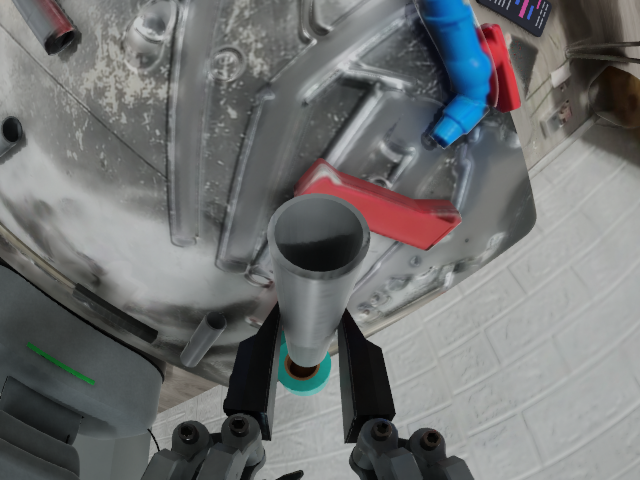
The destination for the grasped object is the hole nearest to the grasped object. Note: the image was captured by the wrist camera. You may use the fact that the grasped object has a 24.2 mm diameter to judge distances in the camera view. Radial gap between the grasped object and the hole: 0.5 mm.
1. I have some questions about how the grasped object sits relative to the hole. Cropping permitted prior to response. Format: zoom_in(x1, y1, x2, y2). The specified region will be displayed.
zoom_in(220, 280, 380, 440)
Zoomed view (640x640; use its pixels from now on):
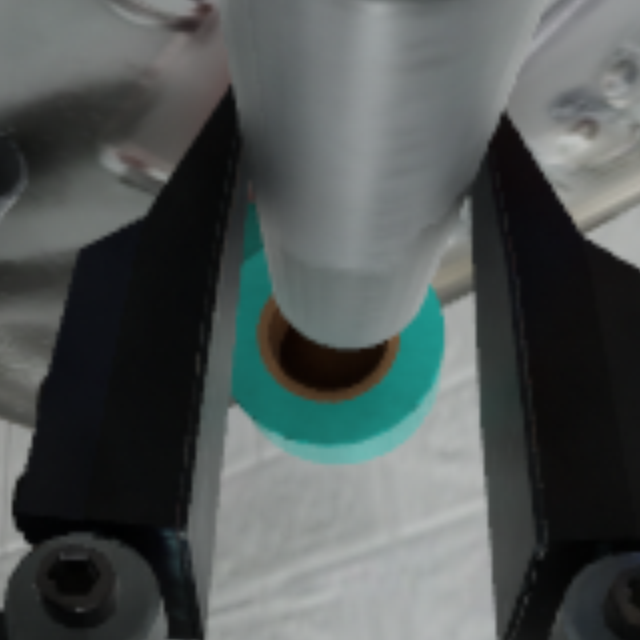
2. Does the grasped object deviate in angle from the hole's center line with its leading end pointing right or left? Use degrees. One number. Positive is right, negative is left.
-4
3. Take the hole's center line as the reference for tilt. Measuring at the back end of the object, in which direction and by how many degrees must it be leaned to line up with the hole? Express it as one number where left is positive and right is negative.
+4°
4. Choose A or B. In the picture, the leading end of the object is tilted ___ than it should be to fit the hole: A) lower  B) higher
B
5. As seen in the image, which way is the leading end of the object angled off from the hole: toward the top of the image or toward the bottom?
top
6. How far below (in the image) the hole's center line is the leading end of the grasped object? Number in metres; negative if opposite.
0.0061
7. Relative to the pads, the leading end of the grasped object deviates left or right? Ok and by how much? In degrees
0°
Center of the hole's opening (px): [328, 333]
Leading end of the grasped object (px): [349, 272]
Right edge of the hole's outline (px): [389, 334]
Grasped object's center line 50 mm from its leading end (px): [358, 181]
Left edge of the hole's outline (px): [268, 332]
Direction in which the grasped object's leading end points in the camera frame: [-0.06, 0.55, 0.83]
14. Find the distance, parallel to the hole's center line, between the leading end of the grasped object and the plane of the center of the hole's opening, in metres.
Hard to tell when looking along the axis: roughly 0.0620 to 0.0880 m. A look from the side would help.
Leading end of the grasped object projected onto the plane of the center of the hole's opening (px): [364, 361]
